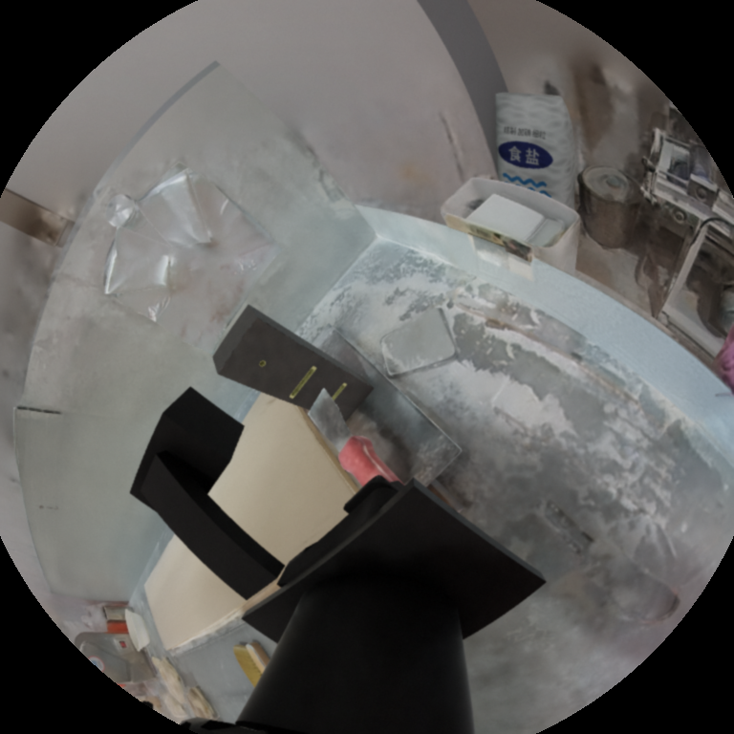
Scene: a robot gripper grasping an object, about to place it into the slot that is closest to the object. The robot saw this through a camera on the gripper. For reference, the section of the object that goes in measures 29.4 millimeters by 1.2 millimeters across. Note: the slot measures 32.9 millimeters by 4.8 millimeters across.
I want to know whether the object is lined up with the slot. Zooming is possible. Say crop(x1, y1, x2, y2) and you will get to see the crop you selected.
crop(260, 360, 430, 530)
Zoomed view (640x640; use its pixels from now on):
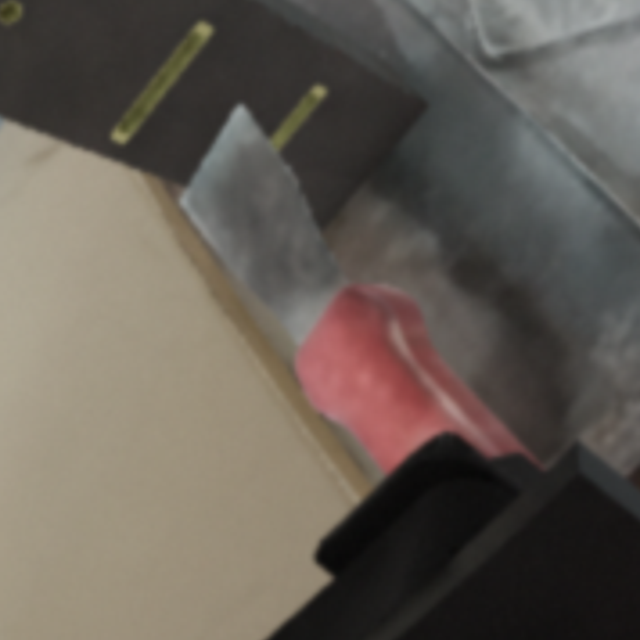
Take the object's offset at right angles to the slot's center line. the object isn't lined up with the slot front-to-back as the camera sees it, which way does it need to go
back, away from the camera
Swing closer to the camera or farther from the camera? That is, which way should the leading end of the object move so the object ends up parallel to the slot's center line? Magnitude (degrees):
closer, 2°
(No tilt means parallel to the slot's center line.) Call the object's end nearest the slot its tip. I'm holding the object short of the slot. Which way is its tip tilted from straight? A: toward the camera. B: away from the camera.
B
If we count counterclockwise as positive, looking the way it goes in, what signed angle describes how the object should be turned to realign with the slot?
-11°
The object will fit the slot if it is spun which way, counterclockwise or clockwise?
clockwise
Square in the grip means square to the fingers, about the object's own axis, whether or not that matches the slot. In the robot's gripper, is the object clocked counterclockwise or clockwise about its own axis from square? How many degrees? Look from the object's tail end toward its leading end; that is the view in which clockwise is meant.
counterclockwise, 11°
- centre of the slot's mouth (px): (161, 84)
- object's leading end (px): (209, 153)
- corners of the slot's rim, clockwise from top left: (194, 30), (206, 37), (129, 135), (116, 130)
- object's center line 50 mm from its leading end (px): (319, 301)
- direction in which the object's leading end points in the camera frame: [-0.56, -0.52, 0.65]
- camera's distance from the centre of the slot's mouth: 26.5 cm
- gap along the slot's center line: 30.2 mm
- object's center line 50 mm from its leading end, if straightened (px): (324, 303)
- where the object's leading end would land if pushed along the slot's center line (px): (154, 78)
